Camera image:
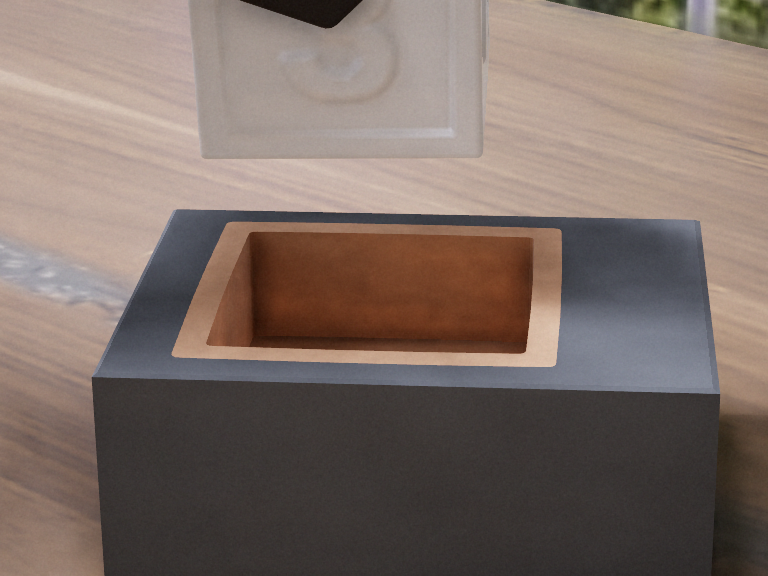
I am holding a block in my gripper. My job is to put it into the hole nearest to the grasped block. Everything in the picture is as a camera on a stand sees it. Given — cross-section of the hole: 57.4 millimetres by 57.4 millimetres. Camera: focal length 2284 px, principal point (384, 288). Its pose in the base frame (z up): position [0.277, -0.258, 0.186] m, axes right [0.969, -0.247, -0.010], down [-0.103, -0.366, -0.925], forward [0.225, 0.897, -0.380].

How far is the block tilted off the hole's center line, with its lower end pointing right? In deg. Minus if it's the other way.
+1.4
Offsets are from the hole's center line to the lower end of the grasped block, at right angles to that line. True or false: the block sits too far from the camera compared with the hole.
True
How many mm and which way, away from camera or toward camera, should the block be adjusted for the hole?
15.5 mm toward the camera.
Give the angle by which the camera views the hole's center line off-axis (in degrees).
67.7 degrees
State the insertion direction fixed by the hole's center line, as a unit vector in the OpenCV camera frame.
[0.01, 0.92, 0.38]
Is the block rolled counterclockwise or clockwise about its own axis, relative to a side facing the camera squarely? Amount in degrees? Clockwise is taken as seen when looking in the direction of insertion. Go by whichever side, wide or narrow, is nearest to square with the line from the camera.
Clockwise, 5.4 degrees
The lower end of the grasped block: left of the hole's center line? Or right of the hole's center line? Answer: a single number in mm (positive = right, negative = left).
-4.6
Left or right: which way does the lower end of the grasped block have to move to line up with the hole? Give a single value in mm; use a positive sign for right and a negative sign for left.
+4.6
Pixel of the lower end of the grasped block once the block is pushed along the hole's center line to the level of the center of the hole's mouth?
(354, 258)
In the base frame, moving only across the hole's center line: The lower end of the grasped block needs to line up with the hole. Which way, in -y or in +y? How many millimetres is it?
-y, 16.1 mm
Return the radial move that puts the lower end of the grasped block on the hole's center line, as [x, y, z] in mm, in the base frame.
[0.8, -16.1, 0.0]
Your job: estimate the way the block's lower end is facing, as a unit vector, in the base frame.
[0.05, 0.10, -0.99]
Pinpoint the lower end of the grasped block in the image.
(351, 104)
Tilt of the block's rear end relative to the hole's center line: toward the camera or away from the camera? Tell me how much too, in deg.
Toward, 6.4 degrees
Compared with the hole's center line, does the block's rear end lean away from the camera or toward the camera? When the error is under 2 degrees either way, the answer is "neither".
Toward
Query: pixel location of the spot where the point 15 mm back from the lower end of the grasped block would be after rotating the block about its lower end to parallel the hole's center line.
(350, 27)
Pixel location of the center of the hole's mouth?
(378, 288)
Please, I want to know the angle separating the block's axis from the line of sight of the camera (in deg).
65.9 degrees
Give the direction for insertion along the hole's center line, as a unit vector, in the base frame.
[0.00, 0.00, -1.00]
